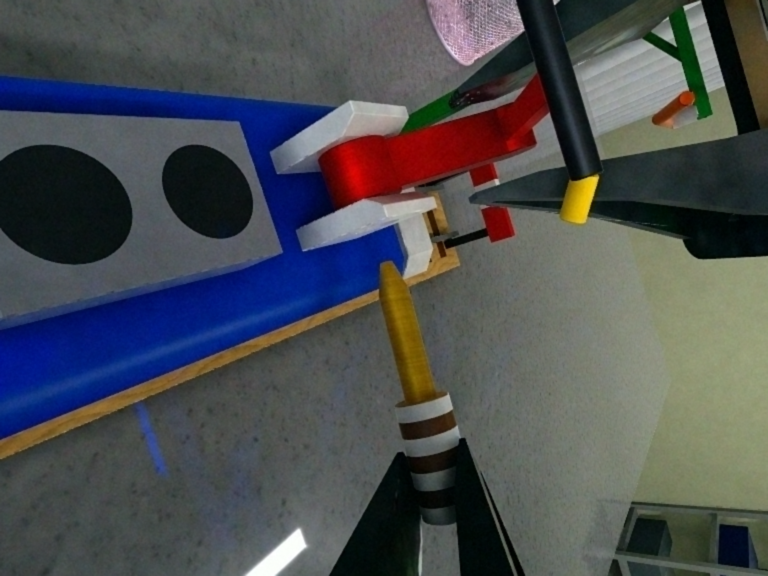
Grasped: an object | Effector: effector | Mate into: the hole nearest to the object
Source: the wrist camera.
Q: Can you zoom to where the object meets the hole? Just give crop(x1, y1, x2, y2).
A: crop(270, 200, 500, 430)
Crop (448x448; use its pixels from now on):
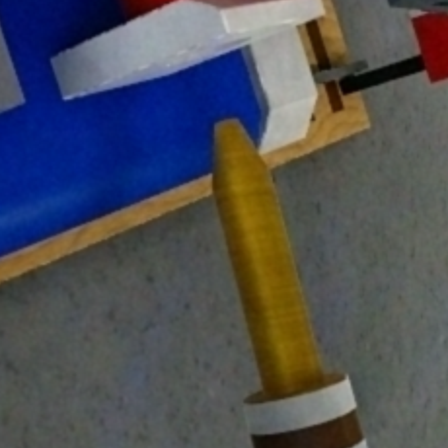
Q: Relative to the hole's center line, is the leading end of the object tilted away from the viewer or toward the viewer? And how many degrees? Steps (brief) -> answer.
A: If it were straight, the object would be seen about 91° from end-on
It's seen about 80° from end-on
Its back end leans 91 - 80 = 11° toward the viewer, so its leading end points away from the viewer
=> 11° away
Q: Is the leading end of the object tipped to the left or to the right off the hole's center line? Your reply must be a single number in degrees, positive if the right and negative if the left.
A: 2
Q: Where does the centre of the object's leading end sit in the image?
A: [226, 121]
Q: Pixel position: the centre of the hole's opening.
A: [209, 50]
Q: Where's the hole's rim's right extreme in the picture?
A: [246, 39]
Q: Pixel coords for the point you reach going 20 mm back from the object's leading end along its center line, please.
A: [264, 269]
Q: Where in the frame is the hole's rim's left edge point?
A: [171, 62]
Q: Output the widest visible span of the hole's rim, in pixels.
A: 77
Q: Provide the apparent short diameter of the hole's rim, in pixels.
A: 5
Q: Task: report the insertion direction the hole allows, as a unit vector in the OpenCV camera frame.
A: [-0.29, -0.95, -0.07]
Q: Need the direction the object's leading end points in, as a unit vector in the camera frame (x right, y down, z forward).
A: [-0.25, -0.96, 0.12]
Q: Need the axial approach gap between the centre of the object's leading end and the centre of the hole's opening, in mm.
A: 9.5
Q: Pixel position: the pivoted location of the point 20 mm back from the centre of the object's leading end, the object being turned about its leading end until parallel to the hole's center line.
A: [269, 264]
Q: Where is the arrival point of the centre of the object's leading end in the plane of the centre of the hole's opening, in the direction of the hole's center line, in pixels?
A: [205, 52]
